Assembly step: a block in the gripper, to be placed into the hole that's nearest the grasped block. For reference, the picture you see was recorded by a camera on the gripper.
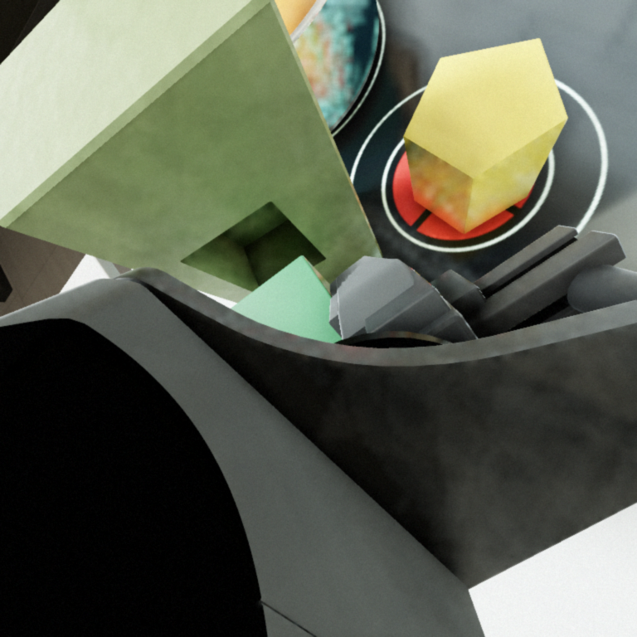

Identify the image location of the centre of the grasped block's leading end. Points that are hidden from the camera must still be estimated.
[283, 299]
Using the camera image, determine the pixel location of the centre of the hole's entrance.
[265, 259]
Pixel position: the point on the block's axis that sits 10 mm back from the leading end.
[302, 327]
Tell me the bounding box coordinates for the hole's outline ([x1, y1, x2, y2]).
[179, 200, 326, 296]
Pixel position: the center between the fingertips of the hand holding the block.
[320, 334]
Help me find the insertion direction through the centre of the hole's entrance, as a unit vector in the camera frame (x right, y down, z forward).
[-0.39, -0.88, 0.28]
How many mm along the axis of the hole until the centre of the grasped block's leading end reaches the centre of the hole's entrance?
13.9 mm
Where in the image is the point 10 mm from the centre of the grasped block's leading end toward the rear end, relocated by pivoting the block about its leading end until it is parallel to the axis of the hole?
[296, 330]
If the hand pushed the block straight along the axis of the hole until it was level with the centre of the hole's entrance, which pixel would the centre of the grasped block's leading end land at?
[267, 259]
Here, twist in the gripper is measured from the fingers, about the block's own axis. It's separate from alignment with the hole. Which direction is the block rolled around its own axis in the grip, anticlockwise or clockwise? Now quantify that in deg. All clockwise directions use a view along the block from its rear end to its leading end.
Clockwise, 8°
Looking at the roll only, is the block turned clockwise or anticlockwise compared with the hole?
Clockwise
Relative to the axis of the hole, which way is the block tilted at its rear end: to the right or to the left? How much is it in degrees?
Right, 10°
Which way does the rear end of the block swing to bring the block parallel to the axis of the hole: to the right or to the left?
Left
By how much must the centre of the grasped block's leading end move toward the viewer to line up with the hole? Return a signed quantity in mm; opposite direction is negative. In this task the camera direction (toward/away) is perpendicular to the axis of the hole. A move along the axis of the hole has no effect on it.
+0.3
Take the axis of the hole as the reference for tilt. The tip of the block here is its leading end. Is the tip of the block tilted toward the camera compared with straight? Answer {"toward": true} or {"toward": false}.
{"toward": true}
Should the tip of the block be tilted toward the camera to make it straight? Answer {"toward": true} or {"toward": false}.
{"toward": false}
